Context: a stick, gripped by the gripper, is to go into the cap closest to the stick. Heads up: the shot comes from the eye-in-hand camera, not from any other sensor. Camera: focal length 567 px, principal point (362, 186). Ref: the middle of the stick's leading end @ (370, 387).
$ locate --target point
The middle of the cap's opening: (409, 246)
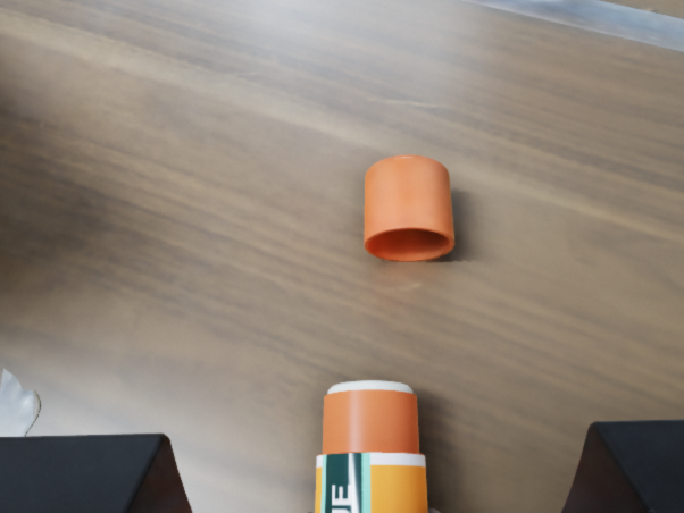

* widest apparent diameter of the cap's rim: 83 px
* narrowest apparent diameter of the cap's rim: 32 px
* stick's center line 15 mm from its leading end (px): (370, 449)
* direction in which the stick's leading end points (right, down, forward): [0.00, -0.87, 0.49]
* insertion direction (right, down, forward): [0.01, -0.88, 0.48]
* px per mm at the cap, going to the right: 3.3
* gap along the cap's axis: 41 mm
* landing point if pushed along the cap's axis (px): (370, 246)
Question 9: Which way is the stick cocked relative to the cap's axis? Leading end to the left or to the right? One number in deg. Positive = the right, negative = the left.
-1
